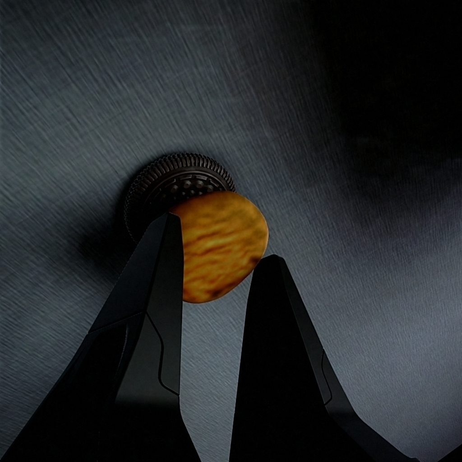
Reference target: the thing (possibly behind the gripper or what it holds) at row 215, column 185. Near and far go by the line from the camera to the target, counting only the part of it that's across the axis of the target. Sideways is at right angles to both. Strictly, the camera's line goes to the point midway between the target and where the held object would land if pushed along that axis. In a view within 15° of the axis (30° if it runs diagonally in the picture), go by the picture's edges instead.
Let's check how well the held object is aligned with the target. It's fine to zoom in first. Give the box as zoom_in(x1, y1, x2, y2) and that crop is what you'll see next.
zoom_in(70, 100, 290, 320)
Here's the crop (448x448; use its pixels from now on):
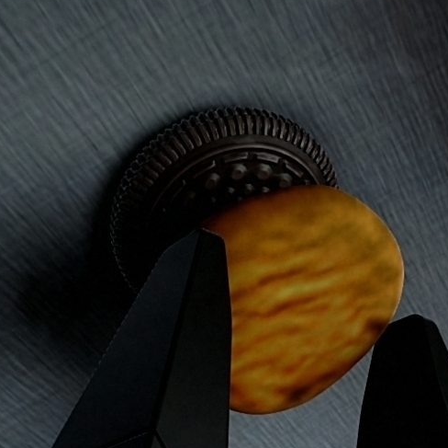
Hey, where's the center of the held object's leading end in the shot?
(275, 295)
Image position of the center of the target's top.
(235, 235)
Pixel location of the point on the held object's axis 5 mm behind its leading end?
(287, 312)
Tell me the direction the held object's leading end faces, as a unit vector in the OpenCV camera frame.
[-0.42, -0.52, 0.75]
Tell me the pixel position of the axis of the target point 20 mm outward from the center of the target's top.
(273, 296)
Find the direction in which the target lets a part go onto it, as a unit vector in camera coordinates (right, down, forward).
[-0.40, -0.53, 0.74]
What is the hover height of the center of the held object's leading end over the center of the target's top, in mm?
17.1 mm
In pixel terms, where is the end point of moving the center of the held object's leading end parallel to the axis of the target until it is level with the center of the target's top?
(242, 244)
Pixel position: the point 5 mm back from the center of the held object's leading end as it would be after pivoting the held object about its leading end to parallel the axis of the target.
(286, 312)
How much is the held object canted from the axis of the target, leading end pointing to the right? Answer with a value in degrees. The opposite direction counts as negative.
-1
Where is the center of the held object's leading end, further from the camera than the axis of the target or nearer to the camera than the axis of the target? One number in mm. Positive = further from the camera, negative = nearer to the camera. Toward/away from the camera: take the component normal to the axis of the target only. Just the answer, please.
2.7
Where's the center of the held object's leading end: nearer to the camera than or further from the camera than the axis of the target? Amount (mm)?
further, 2.7 mm
